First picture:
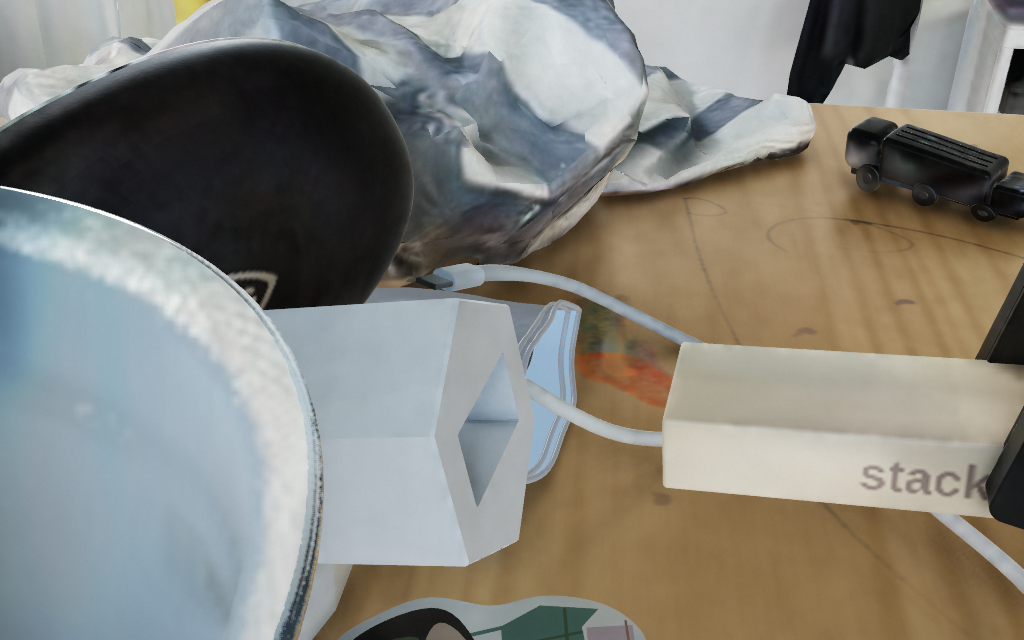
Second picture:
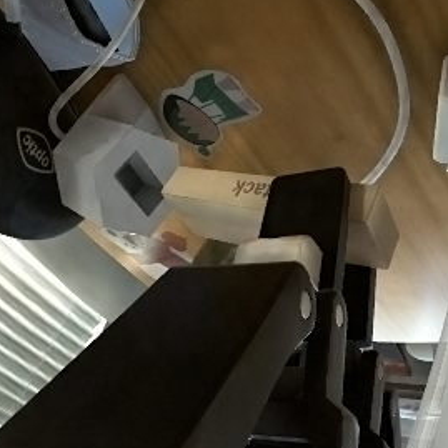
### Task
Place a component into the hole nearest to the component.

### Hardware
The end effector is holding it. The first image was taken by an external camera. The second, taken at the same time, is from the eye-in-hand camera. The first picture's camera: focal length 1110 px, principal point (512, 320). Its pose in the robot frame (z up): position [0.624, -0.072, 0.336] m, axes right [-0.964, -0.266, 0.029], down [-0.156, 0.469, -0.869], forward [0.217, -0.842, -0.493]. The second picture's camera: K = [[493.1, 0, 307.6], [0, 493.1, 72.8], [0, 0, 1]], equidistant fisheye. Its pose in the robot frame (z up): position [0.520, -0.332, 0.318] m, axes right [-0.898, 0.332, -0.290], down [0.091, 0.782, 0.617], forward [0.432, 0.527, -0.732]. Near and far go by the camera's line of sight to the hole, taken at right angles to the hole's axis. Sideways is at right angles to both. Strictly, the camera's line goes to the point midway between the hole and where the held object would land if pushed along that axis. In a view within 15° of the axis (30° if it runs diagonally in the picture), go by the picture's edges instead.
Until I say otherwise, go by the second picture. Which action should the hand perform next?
Swing the component's tail end 7 degrees down in the image and 2 degrees closer to the camera, pivoting on its leading end. Move the component 2.0 mm farther from the camera. Then push it straight in.
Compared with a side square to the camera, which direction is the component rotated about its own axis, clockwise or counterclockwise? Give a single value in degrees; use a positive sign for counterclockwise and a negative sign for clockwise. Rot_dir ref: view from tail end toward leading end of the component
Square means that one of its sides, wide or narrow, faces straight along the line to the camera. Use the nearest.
-33
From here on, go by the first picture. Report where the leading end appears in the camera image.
(672, 411)
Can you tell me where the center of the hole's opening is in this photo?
(490, 426)
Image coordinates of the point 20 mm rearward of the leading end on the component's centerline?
(800, 421)
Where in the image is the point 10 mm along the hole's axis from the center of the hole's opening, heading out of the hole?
(547, 425)
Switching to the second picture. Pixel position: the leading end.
(186, 201)
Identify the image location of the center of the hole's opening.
(142, 184)
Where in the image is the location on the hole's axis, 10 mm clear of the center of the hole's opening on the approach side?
(156, 190)
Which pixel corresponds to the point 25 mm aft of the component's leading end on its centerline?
(240, 210)
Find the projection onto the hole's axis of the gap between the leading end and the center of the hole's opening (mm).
30.8
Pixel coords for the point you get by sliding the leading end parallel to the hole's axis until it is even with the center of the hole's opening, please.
(138, 182)
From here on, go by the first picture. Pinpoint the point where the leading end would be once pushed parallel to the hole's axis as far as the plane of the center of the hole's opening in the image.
(492, 416)
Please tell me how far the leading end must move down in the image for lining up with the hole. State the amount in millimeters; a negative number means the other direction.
1.7
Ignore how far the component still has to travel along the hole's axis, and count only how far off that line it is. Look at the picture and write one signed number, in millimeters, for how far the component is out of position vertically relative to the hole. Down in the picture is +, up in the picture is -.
-1.7 mm
